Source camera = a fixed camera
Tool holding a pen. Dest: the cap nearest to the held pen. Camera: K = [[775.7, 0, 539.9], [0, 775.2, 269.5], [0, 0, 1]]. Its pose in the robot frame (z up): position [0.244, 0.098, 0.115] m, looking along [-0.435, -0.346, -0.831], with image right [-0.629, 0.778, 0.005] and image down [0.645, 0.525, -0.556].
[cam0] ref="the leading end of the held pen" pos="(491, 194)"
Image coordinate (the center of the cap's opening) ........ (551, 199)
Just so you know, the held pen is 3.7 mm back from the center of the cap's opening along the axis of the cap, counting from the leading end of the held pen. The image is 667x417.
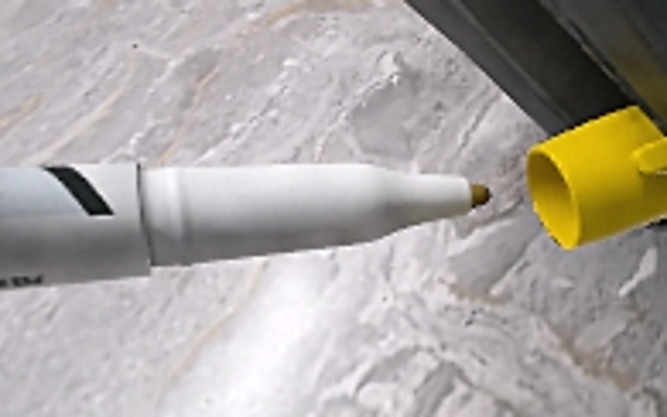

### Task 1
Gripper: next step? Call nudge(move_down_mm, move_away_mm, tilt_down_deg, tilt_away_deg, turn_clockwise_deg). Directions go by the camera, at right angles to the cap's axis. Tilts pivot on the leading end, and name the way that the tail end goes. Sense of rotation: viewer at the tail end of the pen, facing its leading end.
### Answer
nudge(2.6, -6.2, 15, 4, 0)

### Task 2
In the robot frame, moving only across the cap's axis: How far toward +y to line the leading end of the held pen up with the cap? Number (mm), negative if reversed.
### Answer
5.5

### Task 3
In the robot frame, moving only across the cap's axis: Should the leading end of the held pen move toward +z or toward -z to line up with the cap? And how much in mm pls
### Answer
+z, 3.4 mm

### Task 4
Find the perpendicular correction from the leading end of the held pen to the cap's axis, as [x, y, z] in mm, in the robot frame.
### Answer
[1.9, 5.5, 3.4]

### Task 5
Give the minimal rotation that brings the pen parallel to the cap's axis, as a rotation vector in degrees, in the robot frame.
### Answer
[4, 11, 10]
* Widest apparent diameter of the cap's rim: 97 px
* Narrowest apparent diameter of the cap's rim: 36 px
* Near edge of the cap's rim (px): (569, 193)
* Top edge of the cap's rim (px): (534, 153)
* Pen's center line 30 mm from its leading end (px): (175, 217)
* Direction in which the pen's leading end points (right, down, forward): [0.91, -0.11, 0.41]
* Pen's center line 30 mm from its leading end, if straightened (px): (199, 302)
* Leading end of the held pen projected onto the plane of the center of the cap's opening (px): (521, 182)
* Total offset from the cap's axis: 6.7 mm
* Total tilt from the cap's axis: 15 degrees
